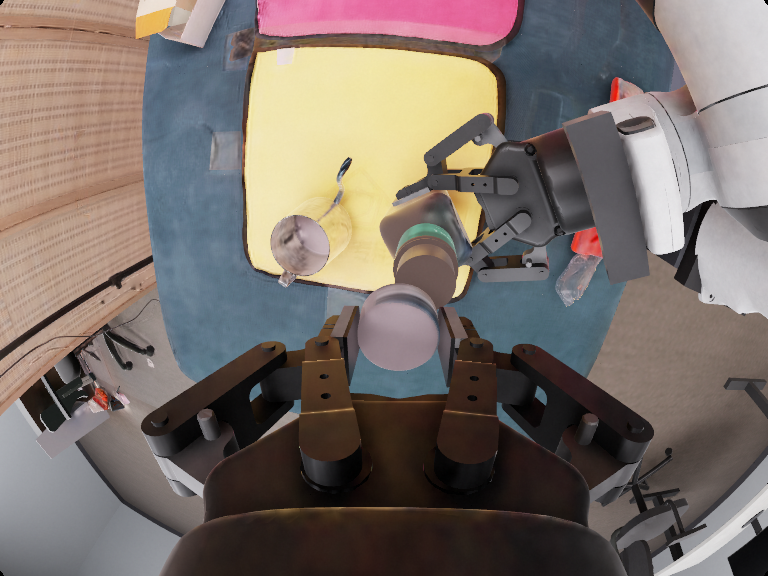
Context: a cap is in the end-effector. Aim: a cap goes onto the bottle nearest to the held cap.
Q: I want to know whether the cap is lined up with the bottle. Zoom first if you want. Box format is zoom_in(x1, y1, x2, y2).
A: zoom_in(320, 180, 530, 390)
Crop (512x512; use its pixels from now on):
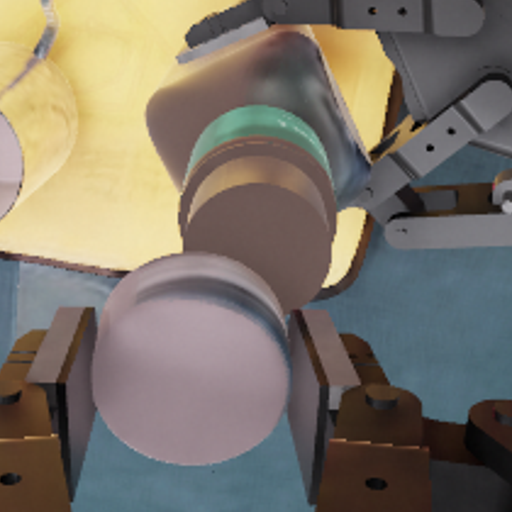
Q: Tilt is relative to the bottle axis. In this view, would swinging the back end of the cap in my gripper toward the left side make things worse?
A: No
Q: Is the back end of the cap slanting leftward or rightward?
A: It slants rightward.
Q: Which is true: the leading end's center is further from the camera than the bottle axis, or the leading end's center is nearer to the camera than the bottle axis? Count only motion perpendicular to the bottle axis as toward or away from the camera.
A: Further
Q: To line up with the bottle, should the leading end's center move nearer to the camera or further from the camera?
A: Nearer
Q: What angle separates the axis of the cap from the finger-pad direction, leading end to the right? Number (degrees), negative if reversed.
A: 0
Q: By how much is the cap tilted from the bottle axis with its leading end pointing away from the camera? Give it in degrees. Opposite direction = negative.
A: +2
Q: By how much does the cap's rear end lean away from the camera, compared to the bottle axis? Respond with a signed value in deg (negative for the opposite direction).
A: -2
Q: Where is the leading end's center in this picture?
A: [192, 336]
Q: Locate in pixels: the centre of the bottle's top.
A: [257, 254]
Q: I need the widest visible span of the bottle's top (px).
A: 151 px
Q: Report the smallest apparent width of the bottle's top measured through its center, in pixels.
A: 137 px
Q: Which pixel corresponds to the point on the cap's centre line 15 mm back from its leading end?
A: [191, 374]
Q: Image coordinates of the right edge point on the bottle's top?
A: [332, 264]
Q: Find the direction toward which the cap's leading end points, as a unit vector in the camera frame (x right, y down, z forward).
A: [0.05, -0.40, 0.91]
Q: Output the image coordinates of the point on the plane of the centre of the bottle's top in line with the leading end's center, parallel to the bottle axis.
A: [195, 319]
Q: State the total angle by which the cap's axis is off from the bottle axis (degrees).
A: 5 degrees
